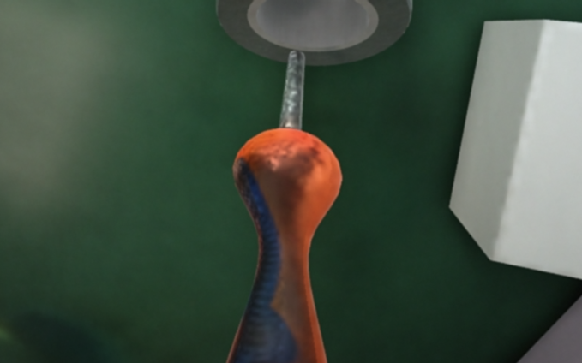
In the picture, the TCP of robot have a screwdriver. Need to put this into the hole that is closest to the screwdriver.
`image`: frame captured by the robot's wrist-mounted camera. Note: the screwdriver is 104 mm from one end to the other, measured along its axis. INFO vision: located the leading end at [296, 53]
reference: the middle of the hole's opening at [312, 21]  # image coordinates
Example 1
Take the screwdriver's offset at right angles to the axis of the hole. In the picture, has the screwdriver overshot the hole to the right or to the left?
It has overshot to the left.
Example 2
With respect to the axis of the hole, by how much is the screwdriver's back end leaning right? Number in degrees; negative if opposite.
0
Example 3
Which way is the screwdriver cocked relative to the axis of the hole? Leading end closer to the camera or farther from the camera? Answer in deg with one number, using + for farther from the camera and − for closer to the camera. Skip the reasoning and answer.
-1
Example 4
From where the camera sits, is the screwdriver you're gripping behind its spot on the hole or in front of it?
Behind
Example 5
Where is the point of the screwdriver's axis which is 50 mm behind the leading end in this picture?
[279, 313]
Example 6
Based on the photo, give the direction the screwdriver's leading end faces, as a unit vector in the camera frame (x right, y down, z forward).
[0.07, -0.98, 0.21]
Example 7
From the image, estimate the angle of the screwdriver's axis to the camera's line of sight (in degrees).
63°
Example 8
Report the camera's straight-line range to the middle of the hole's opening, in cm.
11.4 cm
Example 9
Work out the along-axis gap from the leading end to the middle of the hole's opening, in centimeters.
0.6 cm
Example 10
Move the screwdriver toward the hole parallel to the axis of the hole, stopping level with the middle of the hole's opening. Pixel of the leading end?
[298, 25]
